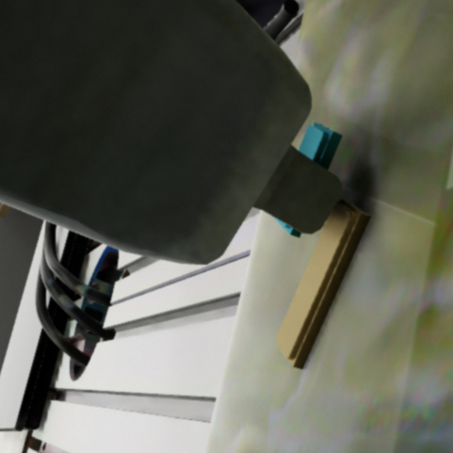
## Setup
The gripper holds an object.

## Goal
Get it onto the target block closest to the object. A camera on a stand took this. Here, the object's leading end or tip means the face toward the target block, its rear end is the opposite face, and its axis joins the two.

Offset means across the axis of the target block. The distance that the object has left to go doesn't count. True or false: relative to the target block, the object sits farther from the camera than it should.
True
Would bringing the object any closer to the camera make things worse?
No
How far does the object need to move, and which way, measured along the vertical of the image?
27 mm toward the bottom
